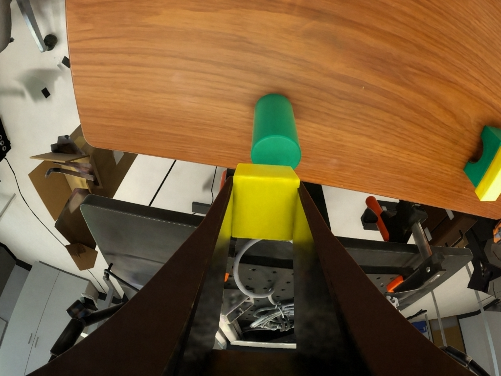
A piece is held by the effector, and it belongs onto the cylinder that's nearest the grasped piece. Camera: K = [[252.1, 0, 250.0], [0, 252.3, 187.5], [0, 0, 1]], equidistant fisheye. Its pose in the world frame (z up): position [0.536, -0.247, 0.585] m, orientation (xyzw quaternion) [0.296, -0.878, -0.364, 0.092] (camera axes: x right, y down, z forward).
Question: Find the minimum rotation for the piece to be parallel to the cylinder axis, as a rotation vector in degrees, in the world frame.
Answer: [-23, -15, 0]
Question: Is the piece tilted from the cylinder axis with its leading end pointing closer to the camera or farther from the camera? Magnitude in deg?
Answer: 27° farther
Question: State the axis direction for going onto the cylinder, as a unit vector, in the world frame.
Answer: [0.00, 0.00, -1.00]
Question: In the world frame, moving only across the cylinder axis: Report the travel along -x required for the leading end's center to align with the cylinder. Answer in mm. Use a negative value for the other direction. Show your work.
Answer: Move right ≈ 7.6 mm, along [-0.78, -0.63, 0.00]
Move farther from the camera ≈ -9.5 mm, along [-0.63, 0.78, 0.00]
x: 7.6 × -0.78 + -9.5 × -0.63 = 0.1 mm
Answer: -0.1
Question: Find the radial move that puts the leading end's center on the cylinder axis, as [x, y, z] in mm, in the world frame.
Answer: [0.1, -12.2, 0.0]
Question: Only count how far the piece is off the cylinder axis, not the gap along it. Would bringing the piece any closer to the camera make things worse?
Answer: No
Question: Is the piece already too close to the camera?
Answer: No
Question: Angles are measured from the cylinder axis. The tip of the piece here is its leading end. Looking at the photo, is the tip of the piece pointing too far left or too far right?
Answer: It's pointing too far left.
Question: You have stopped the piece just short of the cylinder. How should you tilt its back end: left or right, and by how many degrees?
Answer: Left, 2°
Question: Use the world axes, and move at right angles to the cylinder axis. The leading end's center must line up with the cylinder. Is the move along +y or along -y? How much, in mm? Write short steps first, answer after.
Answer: Move right ≈ 7.6 mm, along [-0.78, -0.63, 0.00]
Move farther from the camera ≈ -9.5 mm, along [-0.63, 0.78, 0.00]
y: 7.6 × -0.63 + -9.5 × 0.78 = -12.2 mm
Answer: 12.2 mm -y
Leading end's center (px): (262, 191)
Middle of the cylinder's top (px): (276, 157)
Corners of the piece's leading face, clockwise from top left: (237, 162), (291, 165), (285, 218), (235, 214)
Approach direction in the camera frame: [0.05, -0.69, 0.72]
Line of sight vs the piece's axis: 17°
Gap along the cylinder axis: 18.1 mm
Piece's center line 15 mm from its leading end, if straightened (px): (262, 211)
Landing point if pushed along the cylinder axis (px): (263, 169)
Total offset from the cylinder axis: 12.2 mm
